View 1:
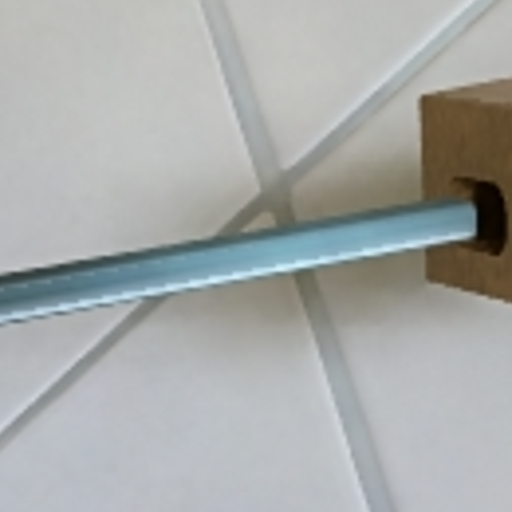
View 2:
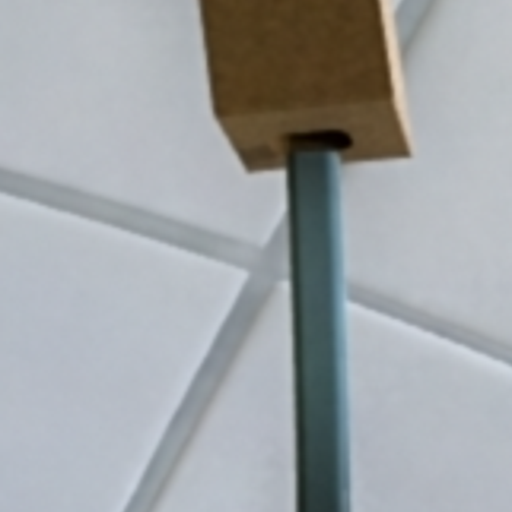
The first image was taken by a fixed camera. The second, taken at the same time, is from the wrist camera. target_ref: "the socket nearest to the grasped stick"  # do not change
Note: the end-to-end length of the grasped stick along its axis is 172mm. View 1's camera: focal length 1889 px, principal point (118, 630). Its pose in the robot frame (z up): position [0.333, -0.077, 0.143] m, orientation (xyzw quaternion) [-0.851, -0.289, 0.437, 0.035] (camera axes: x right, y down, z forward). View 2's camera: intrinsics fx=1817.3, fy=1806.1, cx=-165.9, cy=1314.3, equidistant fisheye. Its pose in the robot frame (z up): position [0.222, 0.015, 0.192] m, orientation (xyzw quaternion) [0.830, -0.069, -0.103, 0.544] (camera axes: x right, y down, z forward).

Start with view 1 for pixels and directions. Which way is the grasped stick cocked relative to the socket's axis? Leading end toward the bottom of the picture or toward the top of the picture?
Down
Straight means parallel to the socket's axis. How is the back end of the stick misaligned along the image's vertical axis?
Tilted up
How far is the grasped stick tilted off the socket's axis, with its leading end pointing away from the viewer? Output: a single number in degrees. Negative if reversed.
-3
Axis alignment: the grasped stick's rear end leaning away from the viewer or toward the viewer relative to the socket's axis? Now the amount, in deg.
Away, 3°
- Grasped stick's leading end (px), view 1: (459, 217)
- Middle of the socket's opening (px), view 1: (476, 215)
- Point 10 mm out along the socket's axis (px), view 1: (356, 242)
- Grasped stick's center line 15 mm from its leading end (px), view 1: (267, 251)
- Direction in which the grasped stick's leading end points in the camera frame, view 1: [0.92, -0.22, 0.33]
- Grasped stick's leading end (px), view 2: (312, 157)
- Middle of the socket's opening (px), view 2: (310, 142)
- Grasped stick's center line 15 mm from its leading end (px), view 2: (319, 320)
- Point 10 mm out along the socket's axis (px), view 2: (323, 249)
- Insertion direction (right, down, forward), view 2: [-0.06, -0.97, -0.24]
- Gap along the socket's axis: 1.4 mm
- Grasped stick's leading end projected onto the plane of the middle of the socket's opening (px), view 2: (310, 142)
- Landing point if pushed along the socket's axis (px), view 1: (476, 214)
